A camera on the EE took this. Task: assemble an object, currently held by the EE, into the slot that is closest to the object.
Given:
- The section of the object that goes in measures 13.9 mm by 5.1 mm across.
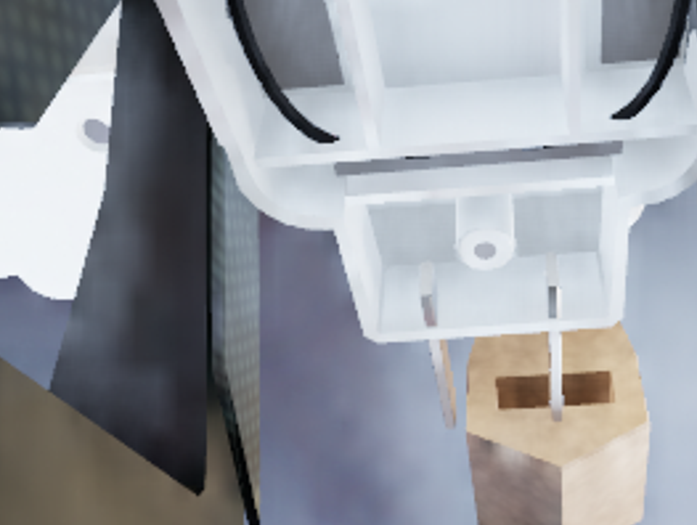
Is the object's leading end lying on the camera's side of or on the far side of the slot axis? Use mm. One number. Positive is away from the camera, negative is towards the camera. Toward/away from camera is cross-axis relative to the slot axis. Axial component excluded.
-4
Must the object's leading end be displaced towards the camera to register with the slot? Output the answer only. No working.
no
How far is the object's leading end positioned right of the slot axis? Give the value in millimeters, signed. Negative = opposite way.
-6
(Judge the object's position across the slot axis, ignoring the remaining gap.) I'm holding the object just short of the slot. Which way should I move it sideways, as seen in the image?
Right.
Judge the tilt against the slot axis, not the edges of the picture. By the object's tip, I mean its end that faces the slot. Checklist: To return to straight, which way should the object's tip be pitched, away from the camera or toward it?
The tip should be pitched 6.7° toward the camera.
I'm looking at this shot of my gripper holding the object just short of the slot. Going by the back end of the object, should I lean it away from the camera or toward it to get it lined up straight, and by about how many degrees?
Away from the camera, 6.7°
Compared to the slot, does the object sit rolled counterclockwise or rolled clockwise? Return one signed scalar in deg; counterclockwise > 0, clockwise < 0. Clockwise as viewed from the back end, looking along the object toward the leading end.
0.2
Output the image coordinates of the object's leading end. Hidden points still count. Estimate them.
(503, 409)
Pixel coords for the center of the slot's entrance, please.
(554, 390)
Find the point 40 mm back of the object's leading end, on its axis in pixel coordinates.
(472, 119)
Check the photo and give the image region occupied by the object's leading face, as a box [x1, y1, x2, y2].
[445, 389, 563, 430]
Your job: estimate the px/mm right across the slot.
8.1
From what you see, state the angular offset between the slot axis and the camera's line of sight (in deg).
45.4°
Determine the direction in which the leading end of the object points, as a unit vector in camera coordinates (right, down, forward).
[0.07, 0.61, 0.79]
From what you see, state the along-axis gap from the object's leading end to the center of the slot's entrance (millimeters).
1 mm
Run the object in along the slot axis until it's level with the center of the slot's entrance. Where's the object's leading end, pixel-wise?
(503, 415)
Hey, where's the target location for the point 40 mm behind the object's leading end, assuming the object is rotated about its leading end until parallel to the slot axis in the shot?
(475, 90)
